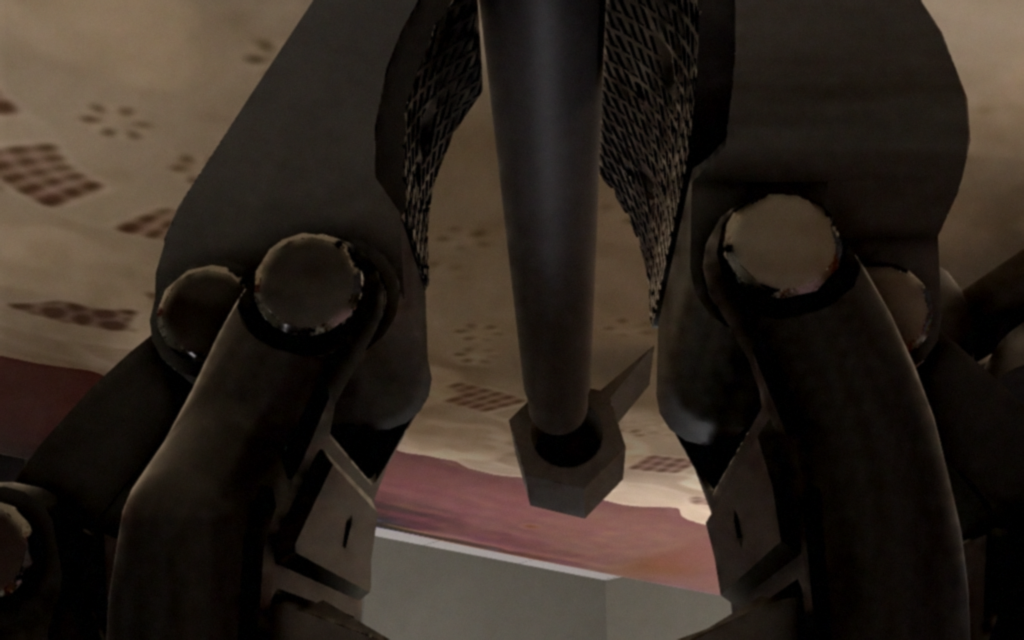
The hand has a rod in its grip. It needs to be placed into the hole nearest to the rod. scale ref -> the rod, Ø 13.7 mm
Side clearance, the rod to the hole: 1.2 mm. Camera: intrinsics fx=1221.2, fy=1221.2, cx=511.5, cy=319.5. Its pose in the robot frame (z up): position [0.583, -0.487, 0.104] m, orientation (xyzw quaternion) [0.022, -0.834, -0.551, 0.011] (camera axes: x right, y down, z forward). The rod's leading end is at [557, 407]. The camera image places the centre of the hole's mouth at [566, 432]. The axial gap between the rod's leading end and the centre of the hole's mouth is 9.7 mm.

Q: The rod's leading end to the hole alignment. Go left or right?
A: Right

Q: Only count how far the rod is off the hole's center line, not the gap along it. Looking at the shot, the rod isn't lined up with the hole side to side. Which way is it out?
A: Left

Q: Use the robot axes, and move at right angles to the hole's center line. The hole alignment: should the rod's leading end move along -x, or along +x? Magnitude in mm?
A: -x, 1.7 mm

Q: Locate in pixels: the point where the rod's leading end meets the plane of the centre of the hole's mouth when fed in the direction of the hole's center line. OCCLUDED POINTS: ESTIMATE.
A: [559, 421]

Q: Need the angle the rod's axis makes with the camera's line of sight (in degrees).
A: 18°

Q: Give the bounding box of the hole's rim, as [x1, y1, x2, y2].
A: [531, 398, 602, 467]

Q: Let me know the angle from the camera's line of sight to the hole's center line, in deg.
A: 18°

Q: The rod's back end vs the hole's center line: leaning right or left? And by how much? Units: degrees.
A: Right, 1°

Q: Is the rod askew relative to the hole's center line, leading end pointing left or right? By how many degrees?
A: Left, 1°

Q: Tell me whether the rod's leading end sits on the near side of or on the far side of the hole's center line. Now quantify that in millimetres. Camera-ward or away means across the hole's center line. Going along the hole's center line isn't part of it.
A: Far side, 2.6 mm

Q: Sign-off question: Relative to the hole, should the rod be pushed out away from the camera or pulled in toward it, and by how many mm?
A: In toward the camera, 2.6 mm

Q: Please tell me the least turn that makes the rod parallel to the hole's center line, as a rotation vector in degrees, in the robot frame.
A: [1, 0, 1]

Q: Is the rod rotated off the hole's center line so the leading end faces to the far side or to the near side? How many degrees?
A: Far side, 1°

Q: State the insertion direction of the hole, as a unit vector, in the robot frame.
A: [-0.11, 0.99, 0.00]

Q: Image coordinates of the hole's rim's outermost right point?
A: [603, 430]

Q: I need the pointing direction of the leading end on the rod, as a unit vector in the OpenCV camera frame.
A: [0.05, 0.38, 0.92]
